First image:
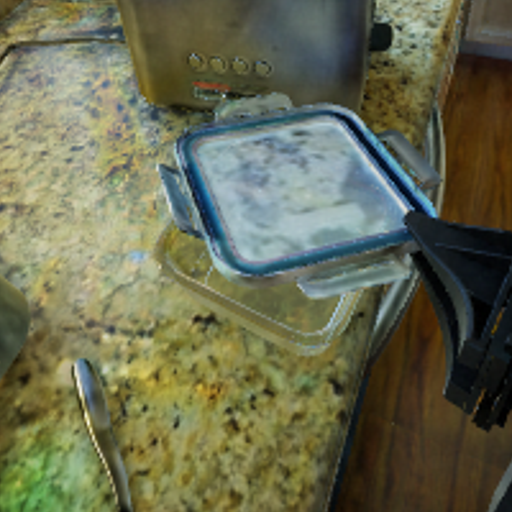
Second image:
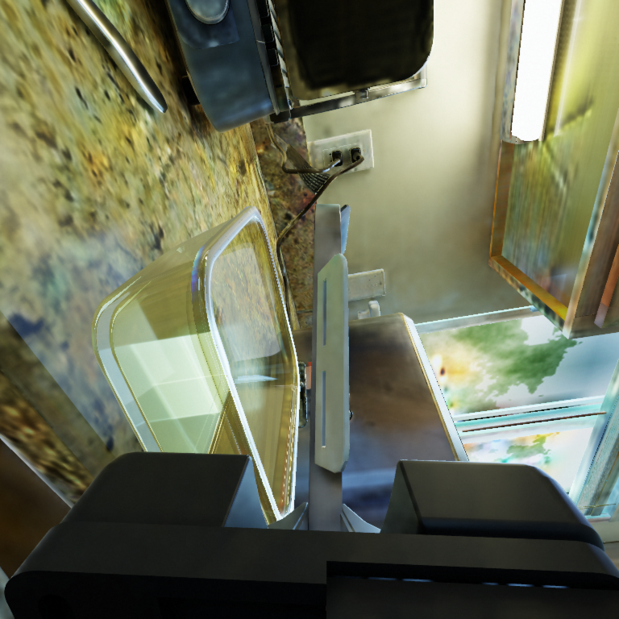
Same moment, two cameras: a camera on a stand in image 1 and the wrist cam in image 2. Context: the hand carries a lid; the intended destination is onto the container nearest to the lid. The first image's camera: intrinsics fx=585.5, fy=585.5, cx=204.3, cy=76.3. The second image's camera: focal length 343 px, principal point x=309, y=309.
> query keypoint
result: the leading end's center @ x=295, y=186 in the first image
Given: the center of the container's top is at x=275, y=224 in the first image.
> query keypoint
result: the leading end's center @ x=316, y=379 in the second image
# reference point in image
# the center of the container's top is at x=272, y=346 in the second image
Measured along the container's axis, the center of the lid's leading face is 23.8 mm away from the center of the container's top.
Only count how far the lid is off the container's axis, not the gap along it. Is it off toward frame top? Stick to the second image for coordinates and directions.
No

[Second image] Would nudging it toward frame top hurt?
No

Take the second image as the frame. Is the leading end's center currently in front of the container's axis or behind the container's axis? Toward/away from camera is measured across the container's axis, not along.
behind

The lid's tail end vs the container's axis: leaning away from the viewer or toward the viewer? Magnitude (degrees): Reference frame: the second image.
away, 4°

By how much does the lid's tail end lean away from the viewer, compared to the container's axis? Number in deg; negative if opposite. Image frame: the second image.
4
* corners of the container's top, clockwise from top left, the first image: x=236, y=131, x=407, y=188, x=333, y=359, x=138, y=261
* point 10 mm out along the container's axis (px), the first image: x=275, y=216
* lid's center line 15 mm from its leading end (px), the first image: x=296, y=172
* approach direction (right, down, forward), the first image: [0.13, 0.76, 0.63]
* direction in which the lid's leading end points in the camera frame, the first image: [0.01, 0.84, 0.54]
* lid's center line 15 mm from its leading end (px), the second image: x=340, y=379
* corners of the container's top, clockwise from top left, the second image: x=259, y=198, x=301, y=371, x=291, y=561, x=186, y=273
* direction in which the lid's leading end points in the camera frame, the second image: [-1.00, -0.01, 0.05]
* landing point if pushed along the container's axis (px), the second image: x=280, y=384
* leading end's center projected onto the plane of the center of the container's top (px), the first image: x=296, y=204

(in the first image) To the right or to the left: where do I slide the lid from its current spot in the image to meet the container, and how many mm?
To the left, 18 mm

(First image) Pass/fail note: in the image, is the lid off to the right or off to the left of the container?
Off to the right
